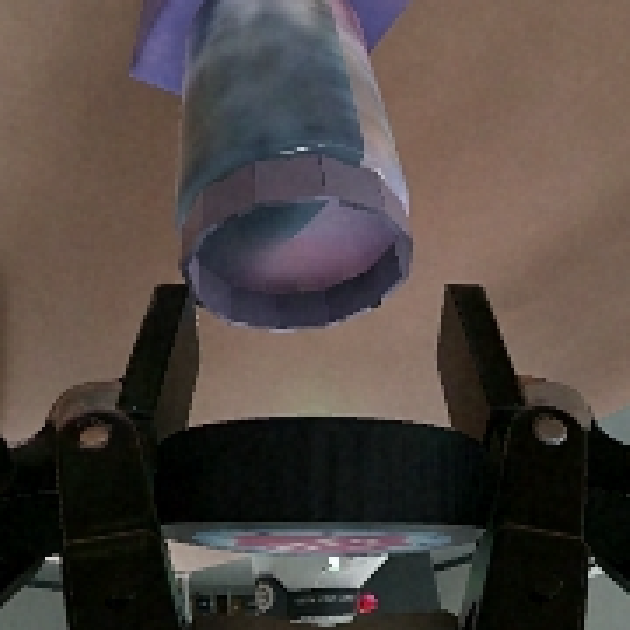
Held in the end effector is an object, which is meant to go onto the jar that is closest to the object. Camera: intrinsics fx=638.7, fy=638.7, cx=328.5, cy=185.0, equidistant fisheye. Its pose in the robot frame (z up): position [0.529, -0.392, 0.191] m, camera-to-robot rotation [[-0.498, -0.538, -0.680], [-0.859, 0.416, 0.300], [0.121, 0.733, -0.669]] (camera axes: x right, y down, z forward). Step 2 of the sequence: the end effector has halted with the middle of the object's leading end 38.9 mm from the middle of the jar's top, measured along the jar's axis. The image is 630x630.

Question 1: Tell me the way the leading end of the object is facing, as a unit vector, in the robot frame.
[0.00, -0.15, -0.99]

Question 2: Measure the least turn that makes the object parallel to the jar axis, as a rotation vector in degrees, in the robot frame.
[8, 0, 0]

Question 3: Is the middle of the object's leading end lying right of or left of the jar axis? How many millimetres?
left, 0.1 mm
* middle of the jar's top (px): (299, 273)

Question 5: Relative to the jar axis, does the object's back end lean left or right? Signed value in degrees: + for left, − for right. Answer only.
7

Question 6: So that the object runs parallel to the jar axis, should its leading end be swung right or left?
left
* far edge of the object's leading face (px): (327, 490)
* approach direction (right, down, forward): [-0.12, -0.73, 0.67]

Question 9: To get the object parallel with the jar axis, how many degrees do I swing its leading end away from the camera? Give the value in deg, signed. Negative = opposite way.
4

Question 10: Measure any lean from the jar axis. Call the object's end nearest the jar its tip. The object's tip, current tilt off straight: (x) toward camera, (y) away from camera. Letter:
x
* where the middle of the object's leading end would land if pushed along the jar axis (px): (298, 265)

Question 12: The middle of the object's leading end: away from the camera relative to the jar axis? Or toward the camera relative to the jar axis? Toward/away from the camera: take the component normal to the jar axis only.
toward

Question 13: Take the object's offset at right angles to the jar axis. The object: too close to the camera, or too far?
Too close
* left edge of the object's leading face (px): (163, 455)
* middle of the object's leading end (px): (322, 461)
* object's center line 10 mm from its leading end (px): (321, 522)

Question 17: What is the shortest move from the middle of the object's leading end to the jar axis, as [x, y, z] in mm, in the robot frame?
[-2.3, 1.1, 0.0]
